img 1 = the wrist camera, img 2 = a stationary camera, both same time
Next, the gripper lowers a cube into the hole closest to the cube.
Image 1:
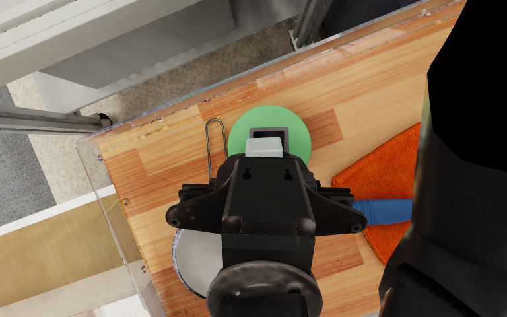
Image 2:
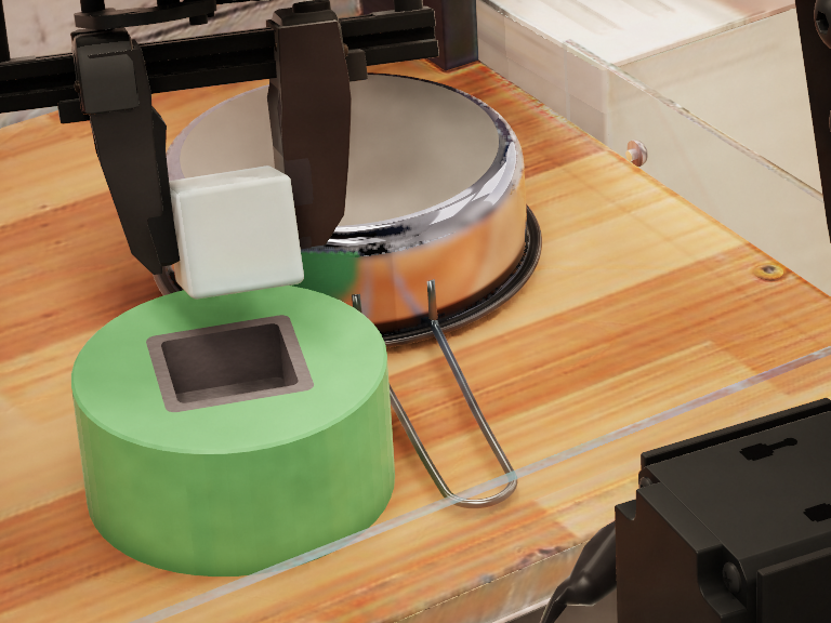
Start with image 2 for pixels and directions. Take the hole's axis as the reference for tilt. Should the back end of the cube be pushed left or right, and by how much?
Right, 2°
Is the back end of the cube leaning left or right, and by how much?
Left, 2°
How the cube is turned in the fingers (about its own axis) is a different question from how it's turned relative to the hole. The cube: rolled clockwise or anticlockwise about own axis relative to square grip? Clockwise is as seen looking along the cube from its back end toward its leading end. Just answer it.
Anticlockwise
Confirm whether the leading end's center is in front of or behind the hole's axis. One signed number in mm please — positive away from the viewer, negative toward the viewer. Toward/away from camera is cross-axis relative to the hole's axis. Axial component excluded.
4
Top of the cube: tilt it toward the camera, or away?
Toward
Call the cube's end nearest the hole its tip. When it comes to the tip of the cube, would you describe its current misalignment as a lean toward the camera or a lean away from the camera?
Toward
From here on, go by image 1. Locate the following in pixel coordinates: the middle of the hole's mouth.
(269, 147)
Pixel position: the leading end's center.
(264, 152)
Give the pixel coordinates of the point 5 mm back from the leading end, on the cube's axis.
(264, 155)
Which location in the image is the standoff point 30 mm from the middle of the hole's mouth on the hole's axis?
(270, 148)
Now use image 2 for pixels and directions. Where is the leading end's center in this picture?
(240, 284)
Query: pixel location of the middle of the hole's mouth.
(228, 362)
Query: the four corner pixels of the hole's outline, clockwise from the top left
(159, 341), (277, 322), (299, 384), (178, 404)
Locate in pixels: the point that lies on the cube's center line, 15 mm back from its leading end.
(231, 216)
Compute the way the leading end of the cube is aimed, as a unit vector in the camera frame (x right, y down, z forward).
[0.12, 0.98, 0.17]
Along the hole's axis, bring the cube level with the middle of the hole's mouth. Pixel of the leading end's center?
(246, 350)
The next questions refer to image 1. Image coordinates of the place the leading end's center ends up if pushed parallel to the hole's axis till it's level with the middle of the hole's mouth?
(263, 151)
